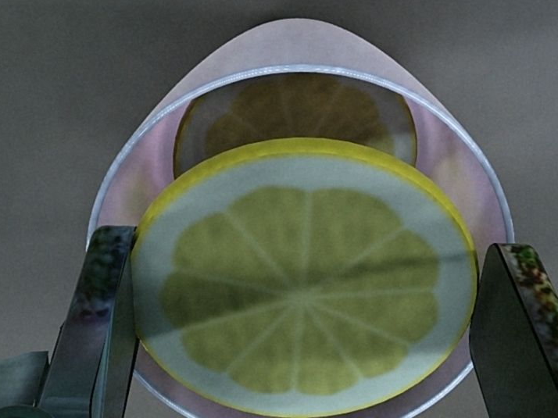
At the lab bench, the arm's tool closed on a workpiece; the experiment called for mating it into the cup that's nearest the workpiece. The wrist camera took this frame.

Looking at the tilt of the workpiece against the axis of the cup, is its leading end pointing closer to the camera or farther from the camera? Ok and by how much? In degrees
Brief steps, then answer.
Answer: If it were straight, the workpiece would be seen about 30° from end-on
It's seen about 42° from end-on
Its tail end leans 42 - 30 = 12° farther from the camera, so its leading end points closer to the camera
Final answer: closer, 12°
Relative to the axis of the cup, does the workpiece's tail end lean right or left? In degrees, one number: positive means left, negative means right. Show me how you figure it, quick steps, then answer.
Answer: Leading end at [301, 283]
10 mm back along its center line: [302, 327]
If it were straight, that would be at [302, 317]
The difference has a component of 0.3 px right
At about 6.48 px/mm, that's 0.3 / 6.48 = 0.0 mm
Its tail end leans asin(0.0 / 10) = 0° that way
Final answer: 0
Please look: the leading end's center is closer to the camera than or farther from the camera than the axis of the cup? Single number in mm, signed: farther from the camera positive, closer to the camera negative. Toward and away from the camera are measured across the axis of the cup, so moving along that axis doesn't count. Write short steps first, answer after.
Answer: Leading end at [301, 283], cup at [300, 271]
Gap along the axis ≈ 6.4 mm
Pushed straight in, it lands at [300, 264]
Its miss has a component of 7.2 px closer to the camera
Scale that way ≈ 5.12 px/mm
Offset = 7.2 / 5.12 = 1.4 mm
Final answer: -1.4
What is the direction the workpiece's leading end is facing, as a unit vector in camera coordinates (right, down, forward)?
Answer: [-0.01, -0.50, 0.87]
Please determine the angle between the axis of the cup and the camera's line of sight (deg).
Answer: 30°
